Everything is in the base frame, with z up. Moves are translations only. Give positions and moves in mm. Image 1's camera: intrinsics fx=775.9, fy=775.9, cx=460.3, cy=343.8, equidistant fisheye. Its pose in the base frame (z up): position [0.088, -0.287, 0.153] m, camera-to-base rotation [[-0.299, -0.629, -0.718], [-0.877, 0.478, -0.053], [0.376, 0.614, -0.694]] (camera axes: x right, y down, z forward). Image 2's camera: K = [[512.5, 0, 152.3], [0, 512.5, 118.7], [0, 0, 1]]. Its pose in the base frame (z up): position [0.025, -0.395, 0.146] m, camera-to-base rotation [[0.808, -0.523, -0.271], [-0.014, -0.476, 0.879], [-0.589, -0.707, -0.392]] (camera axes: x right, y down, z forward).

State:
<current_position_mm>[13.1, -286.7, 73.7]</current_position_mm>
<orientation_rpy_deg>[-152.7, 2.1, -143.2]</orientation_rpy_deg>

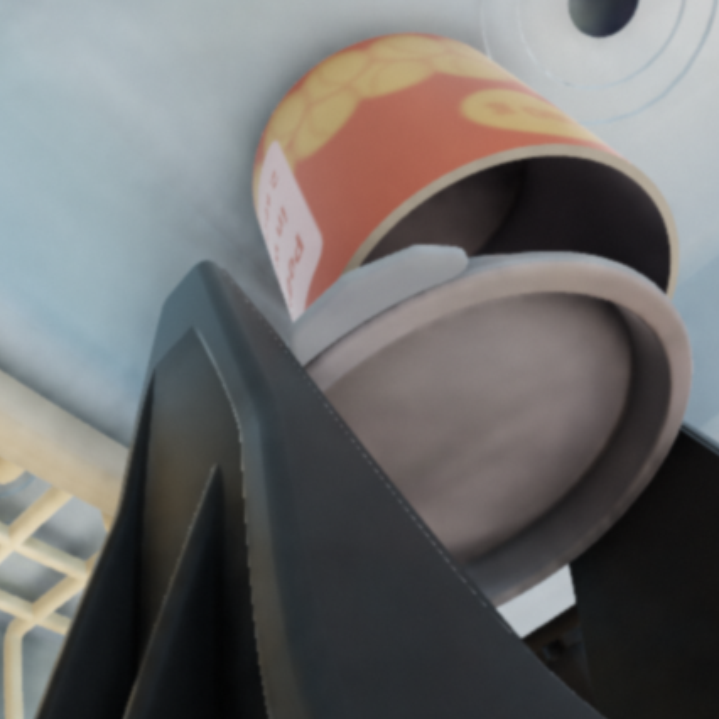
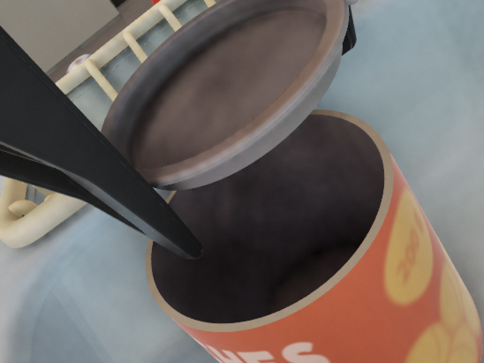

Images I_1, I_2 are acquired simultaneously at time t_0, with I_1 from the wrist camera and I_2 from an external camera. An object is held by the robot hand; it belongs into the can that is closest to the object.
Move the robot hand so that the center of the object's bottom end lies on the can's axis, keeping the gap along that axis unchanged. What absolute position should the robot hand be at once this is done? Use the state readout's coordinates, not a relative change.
[5.8, -303.7, 73.7]

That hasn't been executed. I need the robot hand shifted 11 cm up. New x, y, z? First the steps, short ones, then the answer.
Now at [13.1, -286.7, 73.7]
Move by [0.0, 0.0, 110.0]
x: 13.1 + 0.0 = 13.1
y: -286.7 + 0.0 = -286.7
z: 73.7 + 110.0 = 183.7
Final answer: [13.1, -286.7, 183.7]
